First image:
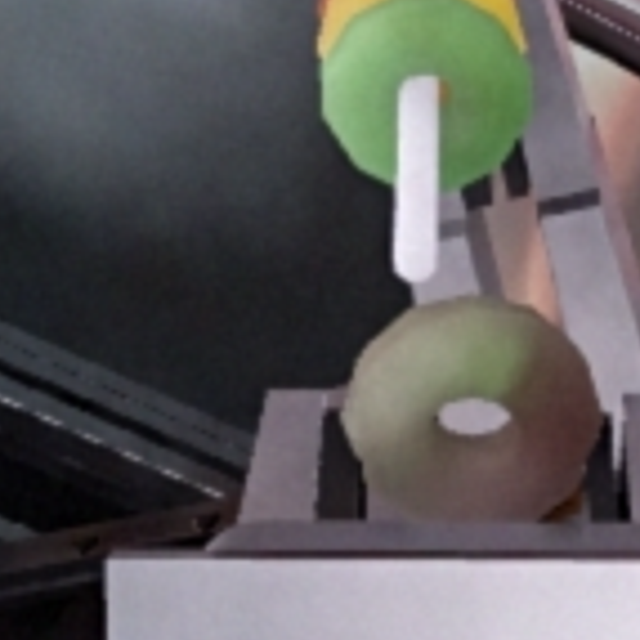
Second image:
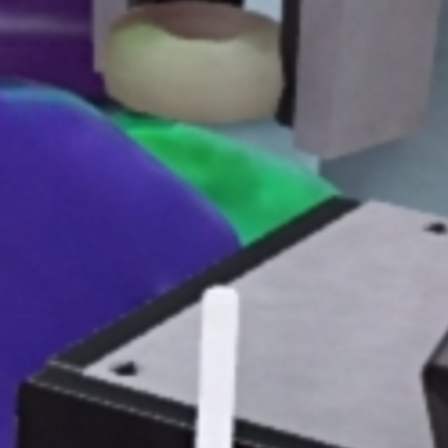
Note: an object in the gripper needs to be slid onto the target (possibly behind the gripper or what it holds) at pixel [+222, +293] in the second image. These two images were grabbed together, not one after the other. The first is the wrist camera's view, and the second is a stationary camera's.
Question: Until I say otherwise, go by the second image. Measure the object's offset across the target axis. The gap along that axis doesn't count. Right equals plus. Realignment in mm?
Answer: 3.1 mm

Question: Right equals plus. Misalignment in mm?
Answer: -3.1 mm

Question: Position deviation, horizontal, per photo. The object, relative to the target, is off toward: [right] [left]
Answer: Left

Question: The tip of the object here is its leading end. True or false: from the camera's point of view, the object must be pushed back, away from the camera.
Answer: False

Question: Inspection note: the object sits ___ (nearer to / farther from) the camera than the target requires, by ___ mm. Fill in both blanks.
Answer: Farther from, 3.5 mm
